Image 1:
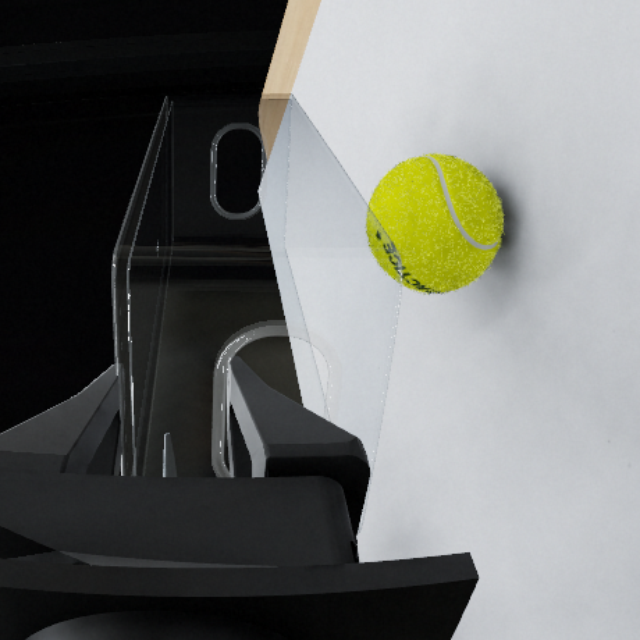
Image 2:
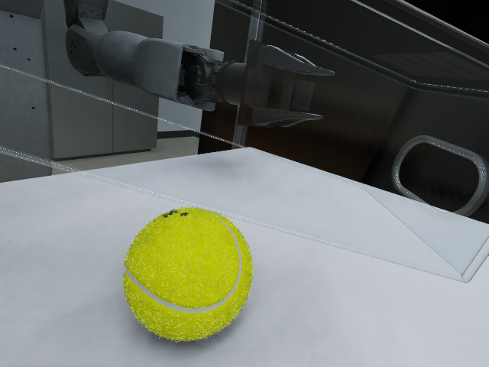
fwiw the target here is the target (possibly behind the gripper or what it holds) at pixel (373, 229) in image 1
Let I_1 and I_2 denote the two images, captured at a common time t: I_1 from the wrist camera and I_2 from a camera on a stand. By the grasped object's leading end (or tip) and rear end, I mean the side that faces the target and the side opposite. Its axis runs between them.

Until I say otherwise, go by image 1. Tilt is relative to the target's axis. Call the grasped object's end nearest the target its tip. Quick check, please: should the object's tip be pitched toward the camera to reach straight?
No
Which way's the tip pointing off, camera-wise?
Toward the camera.
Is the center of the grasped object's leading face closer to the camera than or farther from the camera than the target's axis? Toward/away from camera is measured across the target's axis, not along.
Closer
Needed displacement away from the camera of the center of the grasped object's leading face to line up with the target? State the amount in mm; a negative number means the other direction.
8
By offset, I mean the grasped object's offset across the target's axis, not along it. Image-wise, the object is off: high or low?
Low
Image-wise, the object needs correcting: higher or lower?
Higher
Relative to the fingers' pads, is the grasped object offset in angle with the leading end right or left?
Right
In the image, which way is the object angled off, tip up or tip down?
Tip down
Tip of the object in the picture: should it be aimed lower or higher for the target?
higher
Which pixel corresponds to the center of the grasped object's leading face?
(319, 250)
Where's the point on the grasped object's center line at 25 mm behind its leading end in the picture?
(262, 250)
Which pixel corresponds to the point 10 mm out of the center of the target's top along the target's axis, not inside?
(353, 232)
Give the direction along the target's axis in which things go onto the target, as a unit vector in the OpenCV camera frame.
[0.98, -0.08, 0.16]
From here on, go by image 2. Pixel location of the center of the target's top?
(195, 215)
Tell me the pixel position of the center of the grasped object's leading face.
(181, 152)
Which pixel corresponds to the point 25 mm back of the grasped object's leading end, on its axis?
(196, 100)
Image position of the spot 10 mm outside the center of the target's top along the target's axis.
(197, 197)
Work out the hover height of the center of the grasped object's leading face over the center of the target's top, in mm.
30
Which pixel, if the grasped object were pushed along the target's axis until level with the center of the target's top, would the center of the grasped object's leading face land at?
(176, 210)
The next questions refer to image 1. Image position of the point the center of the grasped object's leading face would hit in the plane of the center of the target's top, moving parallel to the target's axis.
(381, 243)
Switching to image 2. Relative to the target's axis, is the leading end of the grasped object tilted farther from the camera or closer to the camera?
Farther
